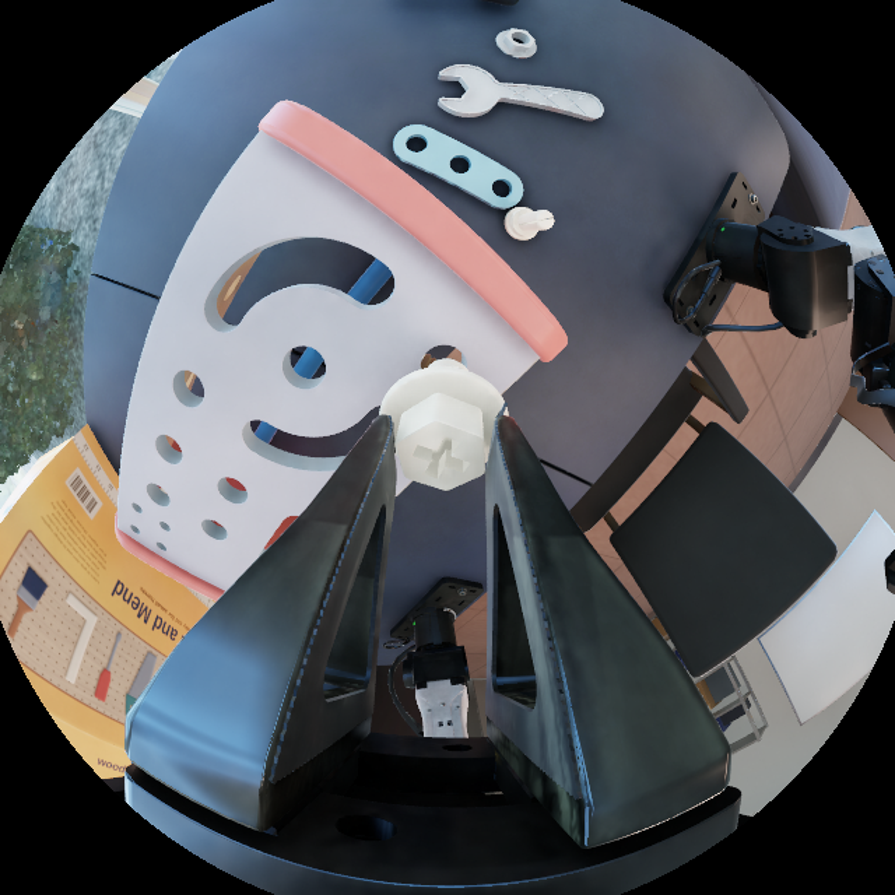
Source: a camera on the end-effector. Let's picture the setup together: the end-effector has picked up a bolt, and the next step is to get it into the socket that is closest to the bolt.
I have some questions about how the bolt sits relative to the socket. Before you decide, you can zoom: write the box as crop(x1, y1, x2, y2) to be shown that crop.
crop(370, 290, 570, 490)
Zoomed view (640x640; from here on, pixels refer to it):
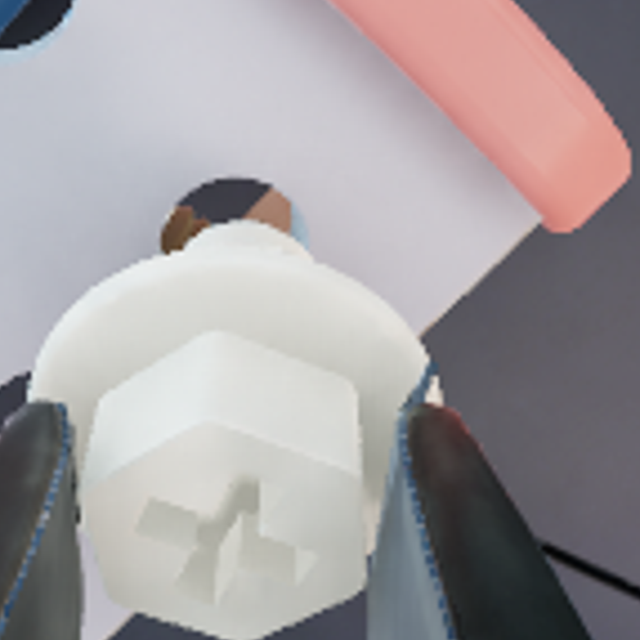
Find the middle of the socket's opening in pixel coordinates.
(233, 248)
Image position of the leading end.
(242, 273)
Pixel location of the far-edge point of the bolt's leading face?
(261, 326)
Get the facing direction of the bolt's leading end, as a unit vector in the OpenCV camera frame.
[0.04, -0.67, 0.74]
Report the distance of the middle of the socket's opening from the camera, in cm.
11.1 cm
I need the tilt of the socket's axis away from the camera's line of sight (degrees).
21°
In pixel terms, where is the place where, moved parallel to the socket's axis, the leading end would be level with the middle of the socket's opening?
(234, 251)
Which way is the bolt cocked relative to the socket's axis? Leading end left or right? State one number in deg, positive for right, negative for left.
11
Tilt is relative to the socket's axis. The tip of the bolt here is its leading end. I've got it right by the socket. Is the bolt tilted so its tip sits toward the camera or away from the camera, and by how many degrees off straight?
Tip toward the camera, 6°
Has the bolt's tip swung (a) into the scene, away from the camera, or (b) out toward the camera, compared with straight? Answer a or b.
b
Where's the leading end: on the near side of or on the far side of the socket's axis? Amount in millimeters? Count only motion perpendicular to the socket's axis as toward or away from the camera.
Far side, 0.4 mm
